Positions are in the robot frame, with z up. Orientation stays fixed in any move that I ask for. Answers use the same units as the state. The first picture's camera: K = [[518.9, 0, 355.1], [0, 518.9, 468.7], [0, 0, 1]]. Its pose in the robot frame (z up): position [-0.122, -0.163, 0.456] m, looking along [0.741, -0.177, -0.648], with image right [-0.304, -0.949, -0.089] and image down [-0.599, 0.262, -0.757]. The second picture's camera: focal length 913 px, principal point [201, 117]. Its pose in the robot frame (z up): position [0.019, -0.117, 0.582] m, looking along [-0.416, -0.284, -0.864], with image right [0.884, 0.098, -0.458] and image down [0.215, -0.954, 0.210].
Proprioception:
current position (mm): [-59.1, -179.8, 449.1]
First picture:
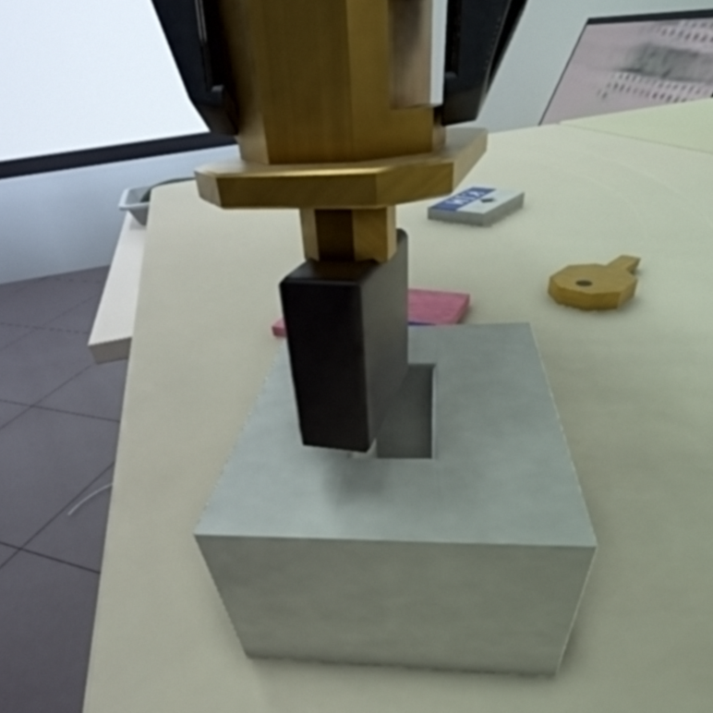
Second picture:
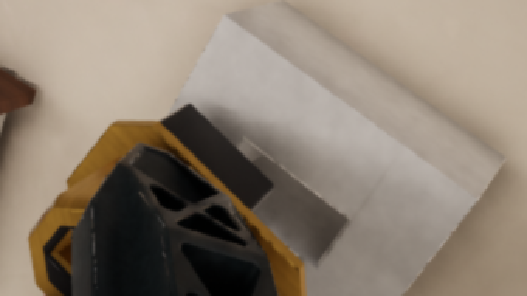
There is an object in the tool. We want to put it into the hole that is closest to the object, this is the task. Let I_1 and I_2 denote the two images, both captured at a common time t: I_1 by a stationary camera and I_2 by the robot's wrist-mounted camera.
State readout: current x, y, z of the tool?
[-59.1, -179.8, 449.1]
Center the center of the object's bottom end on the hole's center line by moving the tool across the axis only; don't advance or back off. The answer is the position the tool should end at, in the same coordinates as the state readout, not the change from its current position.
[-47.9, -189.9, 449.1]
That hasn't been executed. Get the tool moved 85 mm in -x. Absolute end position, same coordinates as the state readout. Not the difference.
[-144.1, -179.8, 449.1]
